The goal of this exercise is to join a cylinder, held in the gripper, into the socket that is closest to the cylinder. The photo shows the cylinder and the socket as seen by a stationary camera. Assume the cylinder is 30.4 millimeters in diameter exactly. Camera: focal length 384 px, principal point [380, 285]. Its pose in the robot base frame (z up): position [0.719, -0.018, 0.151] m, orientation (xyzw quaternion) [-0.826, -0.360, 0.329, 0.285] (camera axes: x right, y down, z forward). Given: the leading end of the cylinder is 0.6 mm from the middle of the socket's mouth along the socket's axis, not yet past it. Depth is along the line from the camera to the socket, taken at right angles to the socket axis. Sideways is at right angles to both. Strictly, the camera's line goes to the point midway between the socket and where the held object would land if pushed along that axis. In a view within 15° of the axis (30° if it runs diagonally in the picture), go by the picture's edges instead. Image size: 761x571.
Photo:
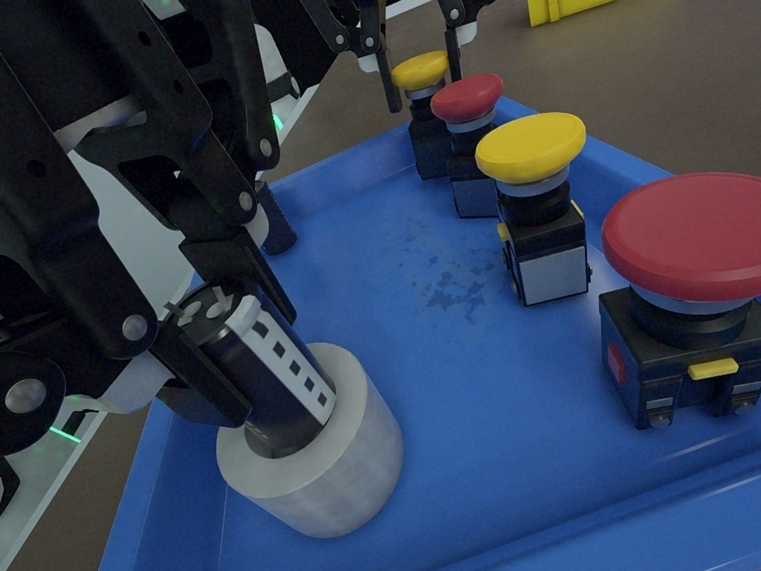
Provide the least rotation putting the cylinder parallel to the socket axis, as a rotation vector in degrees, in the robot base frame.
[-1, 0, 0]
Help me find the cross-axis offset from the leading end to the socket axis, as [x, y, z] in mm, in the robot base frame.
[-2.6, -2.7, 0.0]
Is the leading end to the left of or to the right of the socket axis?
right
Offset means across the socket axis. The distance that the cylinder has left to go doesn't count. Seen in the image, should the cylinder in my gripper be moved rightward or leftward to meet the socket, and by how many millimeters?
Leftward, 2.2 mm
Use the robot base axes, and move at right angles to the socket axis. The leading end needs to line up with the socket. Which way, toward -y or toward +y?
-y
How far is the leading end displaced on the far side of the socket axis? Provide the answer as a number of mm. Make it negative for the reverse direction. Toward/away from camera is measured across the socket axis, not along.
-3.1
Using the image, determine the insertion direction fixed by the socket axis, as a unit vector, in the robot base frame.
[0.00, 0.00, -1.00]
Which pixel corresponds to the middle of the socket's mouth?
[289, 407]
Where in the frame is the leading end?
[297, 406]
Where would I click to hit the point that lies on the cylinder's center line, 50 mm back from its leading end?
[208, 314]
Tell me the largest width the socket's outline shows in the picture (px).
108 px
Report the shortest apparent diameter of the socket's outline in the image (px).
72 px
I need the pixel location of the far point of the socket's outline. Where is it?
[267, 383]
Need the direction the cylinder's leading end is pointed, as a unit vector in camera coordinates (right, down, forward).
[0.35, 0.70, 0.62]
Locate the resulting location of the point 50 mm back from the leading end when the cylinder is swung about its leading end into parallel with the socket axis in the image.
[211, 313]
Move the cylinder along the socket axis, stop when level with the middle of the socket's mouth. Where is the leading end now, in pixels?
[298, 407]
